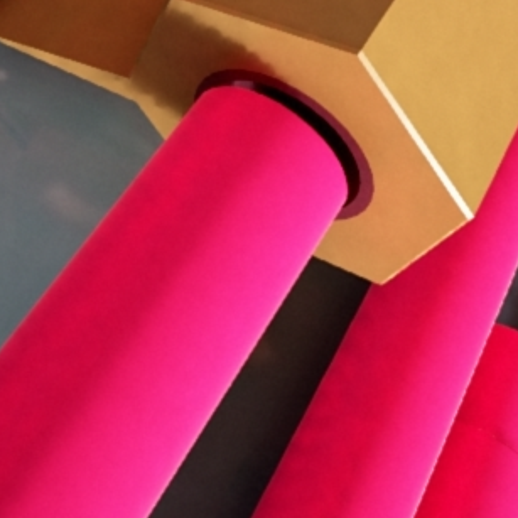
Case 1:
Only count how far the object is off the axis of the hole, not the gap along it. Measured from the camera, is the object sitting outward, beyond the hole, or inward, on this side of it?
Inward
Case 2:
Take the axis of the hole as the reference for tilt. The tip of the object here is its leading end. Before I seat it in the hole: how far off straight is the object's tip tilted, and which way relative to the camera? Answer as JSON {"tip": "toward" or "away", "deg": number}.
{"tip": "toward", "deg": 3.1}
